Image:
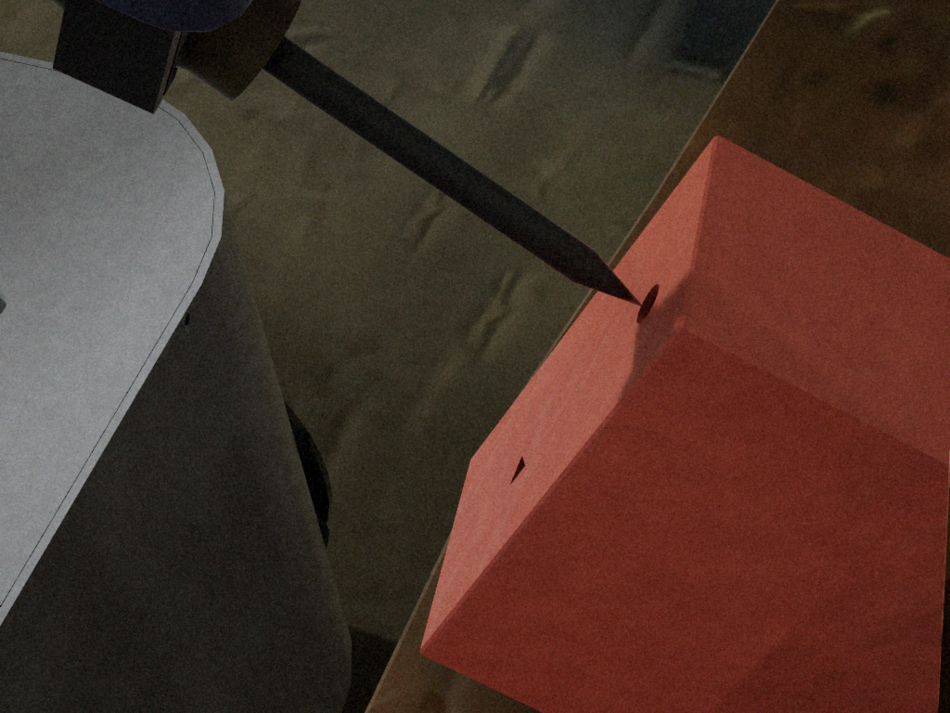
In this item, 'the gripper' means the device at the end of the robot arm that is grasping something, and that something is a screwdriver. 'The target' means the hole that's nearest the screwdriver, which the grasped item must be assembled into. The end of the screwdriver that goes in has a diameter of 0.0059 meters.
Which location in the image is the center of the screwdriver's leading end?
[643, 307]
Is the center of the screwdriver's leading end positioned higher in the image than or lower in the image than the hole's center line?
lower
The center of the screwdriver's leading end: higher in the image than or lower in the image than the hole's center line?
lower
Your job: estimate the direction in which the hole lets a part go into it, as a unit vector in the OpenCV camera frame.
[0.88, 0.44, 0.18]
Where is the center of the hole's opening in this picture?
[647, 303]
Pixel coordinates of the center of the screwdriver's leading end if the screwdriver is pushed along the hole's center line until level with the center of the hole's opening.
[645, 308]
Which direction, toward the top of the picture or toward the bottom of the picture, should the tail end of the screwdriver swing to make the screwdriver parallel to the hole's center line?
down
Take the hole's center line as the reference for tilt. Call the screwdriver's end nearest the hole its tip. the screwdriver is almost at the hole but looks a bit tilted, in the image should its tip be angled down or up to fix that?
its tip should be angled up.
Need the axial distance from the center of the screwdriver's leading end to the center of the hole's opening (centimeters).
0.04 cm
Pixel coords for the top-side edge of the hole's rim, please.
[658, 283]
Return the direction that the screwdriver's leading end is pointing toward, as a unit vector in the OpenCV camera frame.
[0.80, 0.53, 0.29]
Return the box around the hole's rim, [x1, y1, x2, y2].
[636, 284, 659, 323]
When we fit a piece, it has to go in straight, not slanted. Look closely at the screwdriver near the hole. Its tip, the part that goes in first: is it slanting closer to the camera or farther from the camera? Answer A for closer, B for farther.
B
